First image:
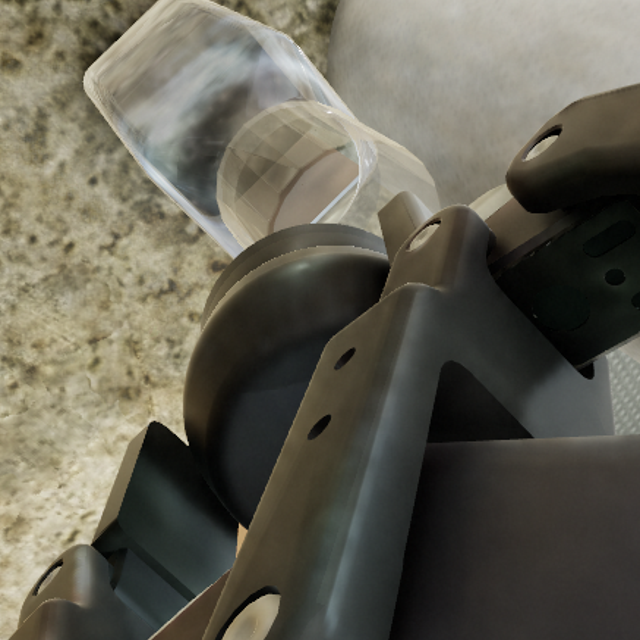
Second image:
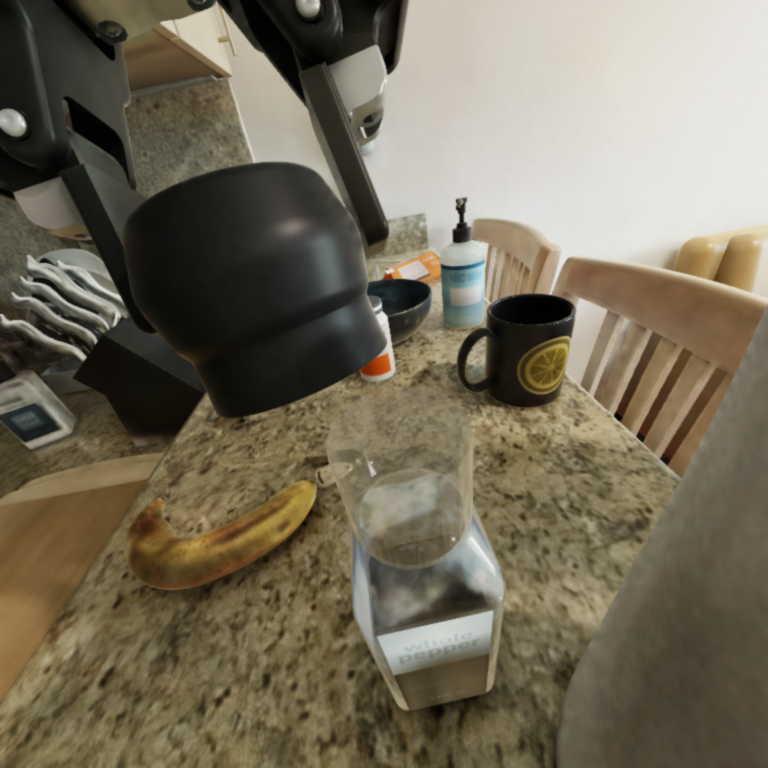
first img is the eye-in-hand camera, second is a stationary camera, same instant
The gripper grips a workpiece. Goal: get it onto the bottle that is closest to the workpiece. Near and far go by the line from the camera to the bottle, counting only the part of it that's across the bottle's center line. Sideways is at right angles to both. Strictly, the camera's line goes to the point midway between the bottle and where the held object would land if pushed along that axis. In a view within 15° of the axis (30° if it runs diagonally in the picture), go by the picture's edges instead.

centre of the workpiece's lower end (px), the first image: [318, 335]
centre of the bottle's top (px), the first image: [359, 235]
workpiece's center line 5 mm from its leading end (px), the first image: [321, 345]
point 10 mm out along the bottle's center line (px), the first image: [379, 251]
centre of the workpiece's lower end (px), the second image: [305, 371]
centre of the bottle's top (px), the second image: [396, 427]
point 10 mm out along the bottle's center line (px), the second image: [392, 401]
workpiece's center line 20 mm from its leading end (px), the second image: [272, 300]
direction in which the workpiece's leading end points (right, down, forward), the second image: [0.33, 0.88, 0.33]
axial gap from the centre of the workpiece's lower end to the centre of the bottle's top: 22 mm
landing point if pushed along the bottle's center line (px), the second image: [326, 431]
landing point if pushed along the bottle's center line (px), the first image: [279, 289]

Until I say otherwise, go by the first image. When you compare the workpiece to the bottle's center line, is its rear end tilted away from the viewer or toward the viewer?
toward

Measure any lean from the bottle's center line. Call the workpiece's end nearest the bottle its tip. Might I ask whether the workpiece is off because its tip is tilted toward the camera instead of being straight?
No

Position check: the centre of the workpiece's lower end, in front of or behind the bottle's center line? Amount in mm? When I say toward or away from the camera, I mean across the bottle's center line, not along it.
in front, 5 mm

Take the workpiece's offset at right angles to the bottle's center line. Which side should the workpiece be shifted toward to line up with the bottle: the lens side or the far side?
the far side

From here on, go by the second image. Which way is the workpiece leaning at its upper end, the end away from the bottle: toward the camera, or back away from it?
Back away from it

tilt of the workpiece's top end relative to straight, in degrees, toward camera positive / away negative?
-15°
